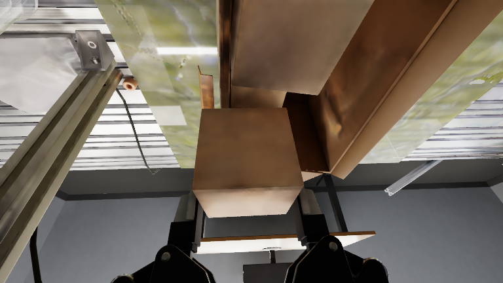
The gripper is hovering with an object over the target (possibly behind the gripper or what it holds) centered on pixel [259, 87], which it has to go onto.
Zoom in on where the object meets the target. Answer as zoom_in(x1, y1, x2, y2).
zoom_in(110, 0, 360, 250)
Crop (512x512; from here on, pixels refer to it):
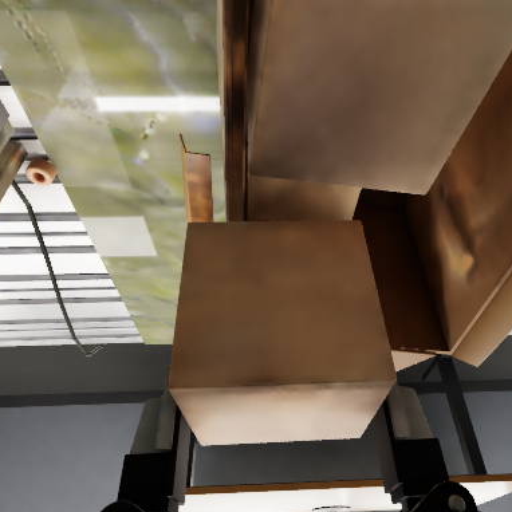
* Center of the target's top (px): (306, 179)
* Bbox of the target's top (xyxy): [246, 123, 379, 223]
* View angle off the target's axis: 39.2 deg
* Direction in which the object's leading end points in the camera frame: [-0.06, -0.82, 0.57]
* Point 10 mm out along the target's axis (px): (307, 193)

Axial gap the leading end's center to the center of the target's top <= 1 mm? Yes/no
No
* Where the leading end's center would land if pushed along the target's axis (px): (272, 172)
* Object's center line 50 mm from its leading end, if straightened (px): (279, 396)

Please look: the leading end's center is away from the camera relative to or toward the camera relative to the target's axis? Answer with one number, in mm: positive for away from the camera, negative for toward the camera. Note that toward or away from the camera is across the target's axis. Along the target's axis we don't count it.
-5

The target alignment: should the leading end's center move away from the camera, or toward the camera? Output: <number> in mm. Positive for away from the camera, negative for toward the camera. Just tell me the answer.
5

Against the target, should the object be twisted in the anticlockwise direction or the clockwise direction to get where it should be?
clockwise

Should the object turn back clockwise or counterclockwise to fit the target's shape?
clockwise

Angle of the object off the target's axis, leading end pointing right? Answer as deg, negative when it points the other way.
-0.8
